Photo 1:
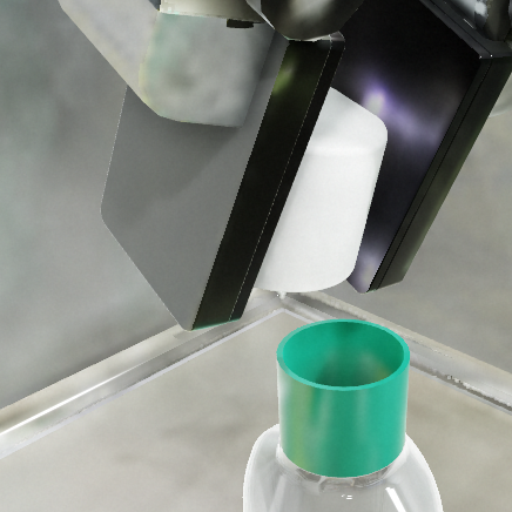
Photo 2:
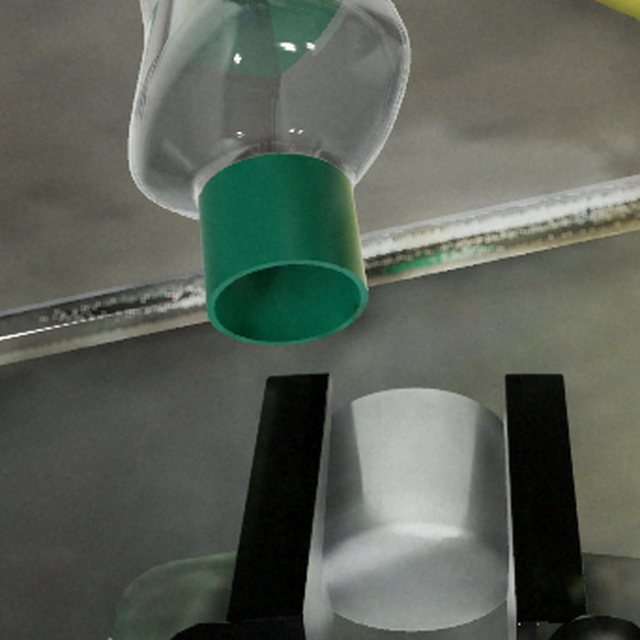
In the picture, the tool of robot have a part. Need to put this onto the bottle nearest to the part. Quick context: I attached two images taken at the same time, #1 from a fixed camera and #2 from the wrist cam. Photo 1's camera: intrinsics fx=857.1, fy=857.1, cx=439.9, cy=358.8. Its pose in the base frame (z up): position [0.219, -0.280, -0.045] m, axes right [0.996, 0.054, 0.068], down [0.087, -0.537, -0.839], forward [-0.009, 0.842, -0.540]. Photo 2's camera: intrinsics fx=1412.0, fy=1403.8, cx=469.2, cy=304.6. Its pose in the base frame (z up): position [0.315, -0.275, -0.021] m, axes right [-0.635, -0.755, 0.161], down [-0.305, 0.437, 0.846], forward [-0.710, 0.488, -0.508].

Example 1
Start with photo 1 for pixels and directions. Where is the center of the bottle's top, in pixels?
(343, 352)
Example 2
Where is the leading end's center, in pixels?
(267, 243)
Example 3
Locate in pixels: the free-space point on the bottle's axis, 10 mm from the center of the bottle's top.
(344, 294)
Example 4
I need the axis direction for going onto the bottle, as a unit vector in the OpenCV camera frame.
[-0.07, 0.84, 0.54]
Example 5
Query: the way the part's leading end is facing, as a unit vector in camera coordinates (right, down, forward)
[-0.28, 0.79, 0.55]
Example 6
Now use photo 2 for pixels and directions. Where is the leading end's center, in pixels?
(413, 445)
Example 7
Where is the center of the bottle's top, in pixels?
(288, 304)
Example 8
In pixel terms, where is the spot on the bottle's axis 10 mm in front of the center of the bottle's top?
(296, 373)
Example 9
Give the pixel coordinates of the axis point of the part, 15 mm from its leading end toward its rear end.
(414, 555)
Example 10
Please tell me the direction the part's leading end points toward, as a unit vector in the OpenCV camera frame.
[-0.03, -0.75, 0.66]
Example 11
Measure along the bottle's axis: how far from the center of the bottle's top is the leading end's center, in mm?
21.7 mm
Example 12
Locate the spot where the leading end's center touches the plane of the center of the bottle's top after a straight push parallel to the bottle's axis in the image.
(389, 292)
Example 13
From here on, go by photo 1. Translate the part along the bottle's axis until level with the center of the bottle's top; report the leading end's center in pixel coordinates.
(274, 382)
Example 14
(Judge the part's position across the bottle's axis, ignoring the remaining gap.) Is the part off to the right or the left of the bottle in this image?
The left
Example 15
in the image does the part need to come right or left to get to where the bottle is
right
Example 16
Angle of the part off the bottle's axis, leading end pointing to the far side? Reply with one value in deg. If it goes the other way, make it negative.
4
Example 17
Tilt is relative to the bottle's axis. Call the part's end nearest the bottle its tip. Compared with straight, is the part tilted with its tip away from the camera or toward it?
It's tilted with its tip away from the camera.
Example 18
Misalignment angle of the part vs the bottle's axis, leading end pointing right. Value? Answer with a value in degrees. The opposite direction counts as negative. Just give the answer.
-12
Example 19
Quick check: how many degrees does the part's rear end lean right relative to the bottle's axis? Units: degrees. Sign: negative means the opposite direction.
12
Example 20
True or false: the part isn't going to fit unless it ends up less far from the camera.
False
